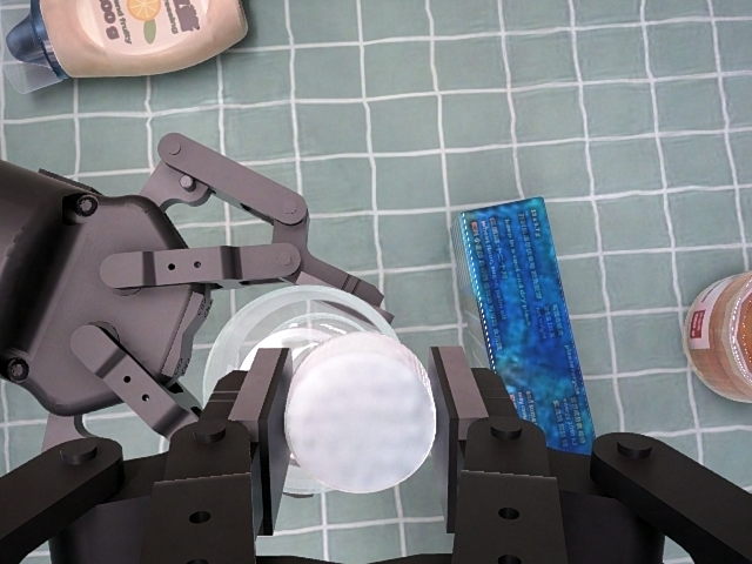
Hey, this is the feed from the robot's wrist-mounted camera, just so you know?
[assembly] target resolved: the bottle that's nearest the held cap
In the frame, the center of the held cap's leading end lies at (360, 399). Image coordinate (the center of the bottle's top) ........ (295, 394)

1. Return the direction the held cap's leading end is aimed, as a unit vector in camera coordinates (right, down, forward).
[-0.02, -0.24, 0.97]
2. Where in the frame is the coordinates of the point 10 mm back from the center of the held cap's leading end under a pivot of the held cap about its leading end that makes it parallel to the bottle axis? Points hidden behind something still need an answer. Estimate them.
(360, 401)
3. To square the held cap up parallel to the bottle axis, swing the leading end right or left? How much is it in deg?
0°
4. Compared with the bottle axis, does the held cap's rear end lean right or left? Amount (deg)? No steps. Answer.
0°
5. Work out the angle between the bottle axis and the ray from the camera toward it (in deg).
5°
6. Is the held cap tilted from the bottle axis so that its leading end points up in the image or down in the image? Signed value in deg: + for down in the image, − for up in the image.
-20
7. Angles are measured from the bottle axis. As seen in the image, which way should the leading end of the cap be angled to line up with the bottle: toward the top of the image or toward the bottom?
bottom
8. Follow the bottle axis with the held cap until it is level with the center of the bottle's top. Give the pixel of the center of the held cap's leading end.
(360, 397)
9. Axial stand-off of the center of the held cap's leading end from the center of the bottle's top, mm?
Can't tell exactly from nearly end-on: probably 2 to 19 mm. A look from the side would help.
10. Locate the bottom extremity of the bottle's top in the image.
(295, 455)
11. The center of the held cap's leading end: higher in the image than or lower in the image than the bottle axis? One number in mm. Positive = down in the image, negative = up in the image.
+1
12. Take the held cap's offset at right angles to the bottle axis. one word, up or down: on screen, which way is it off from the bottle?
down
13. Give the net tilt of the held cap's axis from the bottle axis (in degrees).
20°
